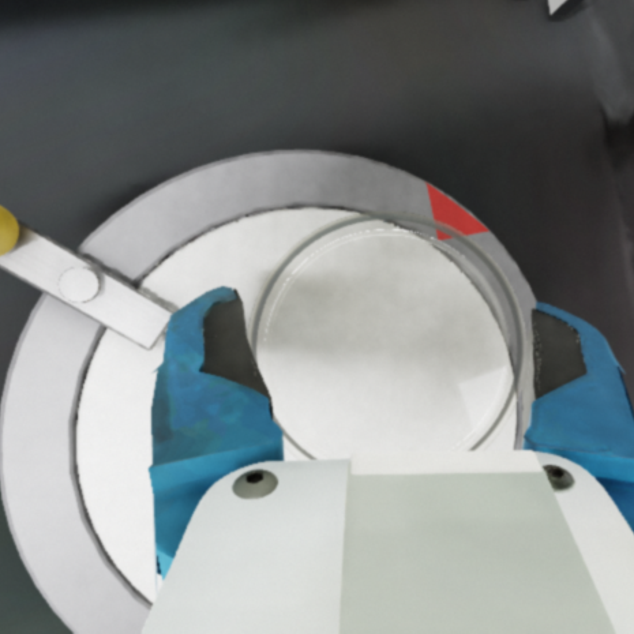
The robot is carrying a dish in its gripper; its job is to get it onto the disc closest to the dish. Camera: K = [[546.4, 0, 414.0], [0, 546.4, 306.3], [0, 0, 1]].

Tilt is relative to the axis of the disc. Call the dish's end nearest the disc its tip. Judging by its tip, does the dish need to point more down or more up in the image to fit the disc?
up
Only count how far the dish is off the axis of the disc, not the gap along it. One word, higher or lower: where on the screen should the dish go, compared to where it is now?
lower
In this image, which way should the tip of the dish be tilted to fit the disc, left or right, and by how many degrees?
Left, 15 degrees
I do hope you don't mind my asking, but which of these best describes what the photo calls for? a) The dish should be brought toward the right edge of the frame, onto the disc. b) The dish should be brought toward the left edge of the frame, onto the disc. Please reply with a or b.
b
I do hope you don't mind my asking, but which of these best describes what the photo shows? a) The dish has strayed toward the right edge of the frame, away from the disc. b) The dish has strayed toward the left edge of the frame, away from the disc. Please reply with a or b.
a
